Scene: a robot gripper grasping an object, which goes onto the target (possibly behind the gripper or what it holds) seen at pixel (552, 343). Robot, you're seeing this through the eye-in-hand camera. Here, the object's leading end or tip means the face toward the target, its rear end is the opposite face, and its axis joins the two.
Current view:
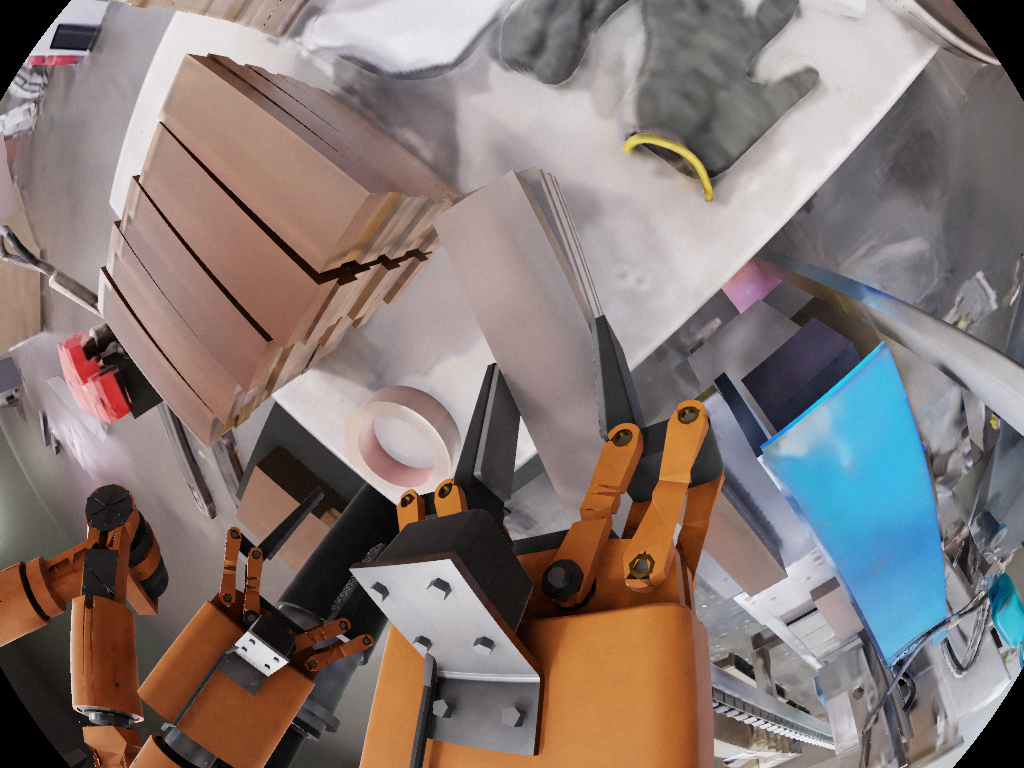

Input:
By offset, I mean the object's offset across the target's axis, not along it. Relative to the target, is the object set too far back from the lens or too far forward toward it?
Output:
Too far back from the lens, 1.2 mm.
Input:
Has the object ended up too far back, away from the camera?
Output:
Yes
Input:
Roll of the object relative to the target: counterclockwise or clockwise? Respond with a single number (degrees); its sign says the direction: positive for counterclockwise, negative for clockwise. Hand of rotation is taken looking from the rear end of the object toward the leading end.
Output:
+7.9
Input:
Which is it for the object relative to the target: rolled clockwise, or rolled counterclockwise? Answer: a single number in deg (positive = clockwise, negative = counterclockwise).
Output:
-7.9
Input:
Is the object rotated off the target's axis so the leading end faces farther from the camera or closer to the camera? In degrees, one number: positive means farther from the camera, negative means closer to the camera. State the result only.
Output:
+7.4
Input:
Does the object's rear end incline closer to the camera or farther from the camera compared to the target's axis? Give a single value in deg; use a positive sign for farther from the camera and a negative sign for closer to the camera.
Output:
-7.4
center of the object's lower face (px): (562, 364)
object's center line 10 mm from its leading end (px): (557, 369)
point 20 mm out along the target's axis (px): (548, 356)
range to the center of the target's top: 21.1 cm
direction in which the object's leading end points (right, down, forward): [0.35, -0.25, 0.90]
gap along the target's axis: 22.3 mm
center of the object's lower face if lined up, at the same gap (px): (547, 358)
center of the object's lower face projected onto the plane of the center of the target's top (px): (565, 348)
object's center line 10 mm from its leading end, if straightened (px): (560, 373)
